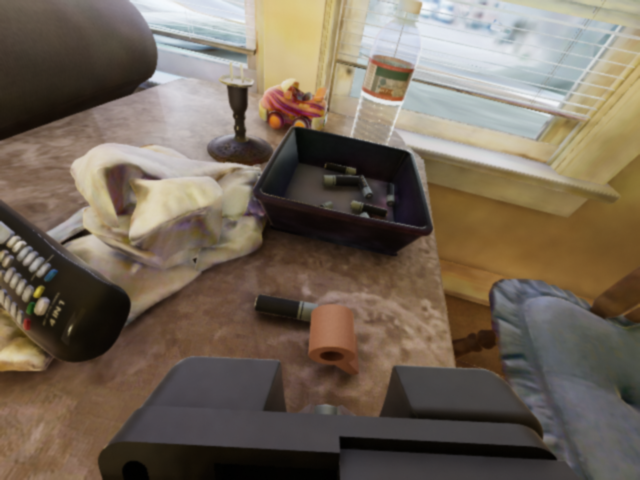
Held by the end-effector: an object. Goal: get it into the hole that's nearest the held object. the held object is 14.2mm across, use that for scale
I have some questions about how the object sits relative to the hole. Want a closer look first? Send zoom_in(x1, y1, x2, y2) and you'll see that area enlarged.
zoom_in(270, 310, 390, 430)
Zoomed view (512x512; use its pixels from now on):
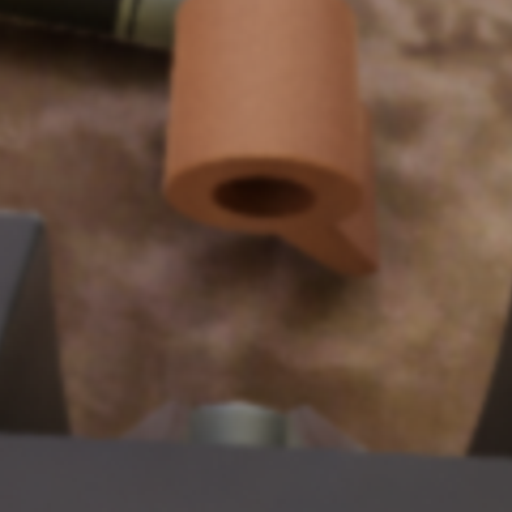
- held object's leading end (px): (239,406)
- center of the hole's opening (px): (263,197)
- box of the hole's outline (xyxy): [211, 176, 316, 217]
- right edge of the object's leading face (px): (291,409)
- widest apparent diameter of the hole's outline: 106 px
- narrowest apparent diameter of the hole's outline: 41 px
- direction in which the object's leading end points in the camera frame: [0.06, -0.71, 0.70]
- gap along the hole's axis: 25.4 mm
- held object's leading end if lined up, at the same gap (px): (261,398)
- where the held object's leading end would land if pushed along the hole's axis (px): (244,209)
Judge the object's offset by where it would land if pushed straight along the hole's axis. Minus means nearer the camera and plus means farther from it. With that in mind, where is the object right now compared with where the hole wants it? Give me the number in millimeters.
+4.7 mm
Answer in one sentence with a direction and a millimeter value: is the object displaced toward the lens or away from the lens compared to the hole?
It is displaced 4.7 mm away from the lens.
